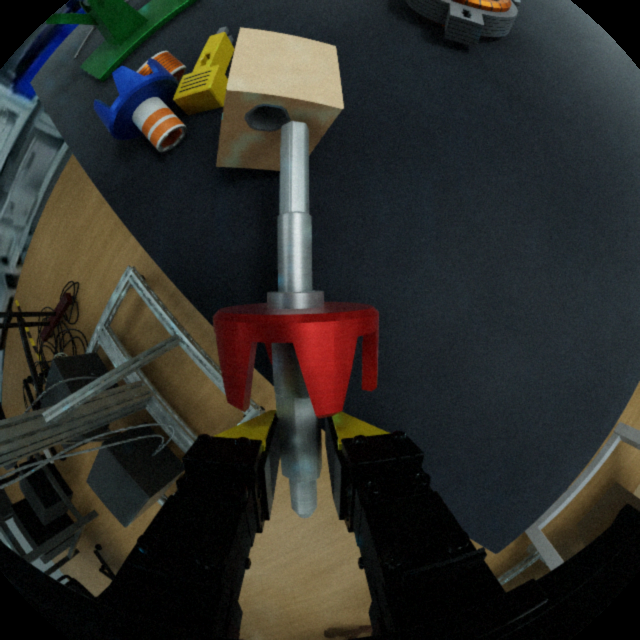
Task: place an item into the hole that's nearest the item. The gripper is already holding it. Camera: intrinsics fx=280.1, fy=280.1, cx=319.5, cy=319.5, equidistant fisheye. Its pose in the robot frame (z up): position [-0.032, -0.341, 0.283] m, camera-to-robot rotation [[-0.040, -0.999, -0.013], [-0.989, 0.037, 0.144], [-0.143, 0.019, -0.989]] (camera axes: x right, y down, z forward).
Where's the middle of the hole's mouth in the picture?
(267, 118)
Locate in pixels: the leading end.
(295, 126)
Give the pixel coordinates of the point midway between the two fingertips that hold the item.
(300, 420)
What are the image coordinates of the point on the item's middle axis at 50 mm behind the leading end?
(294, 249)
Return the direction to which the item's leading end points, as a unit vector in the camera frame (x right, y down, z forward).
[-0.01, -0.99, -0.13]
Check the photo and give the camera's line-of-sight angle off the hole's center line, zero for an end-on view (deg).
49 degrees
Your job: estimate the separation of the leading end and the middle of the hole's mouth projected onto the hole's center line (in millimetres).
5.0 mm
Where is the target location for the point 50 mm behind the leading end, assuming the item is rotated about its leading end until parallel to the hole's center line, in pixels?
(296, 246)
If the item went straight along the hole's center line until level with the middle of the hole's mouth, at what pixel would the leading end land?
(294, 117)
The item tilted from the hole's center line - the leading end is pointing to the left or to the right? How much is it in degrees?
Right, 1 degree
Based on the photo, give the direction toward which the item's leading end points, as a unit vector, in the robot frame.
[0.99, -0.04, 0.11]
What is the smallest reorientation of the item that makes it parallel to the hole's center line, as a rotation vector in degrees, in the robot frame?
[0, 6, 2]
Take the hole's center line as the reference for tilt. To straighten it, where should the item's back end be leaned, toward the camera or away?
It should be leaned toward the camera.
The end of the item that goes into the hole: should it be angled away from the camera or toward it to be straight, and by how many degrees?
Away from the camera, 7°
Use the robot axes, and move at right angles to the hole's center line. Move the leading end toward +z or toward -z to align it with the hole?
+z
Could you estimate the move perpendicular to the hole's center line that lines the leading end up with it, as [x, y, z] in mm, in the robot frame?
[0.0, 10.5, 2.5]
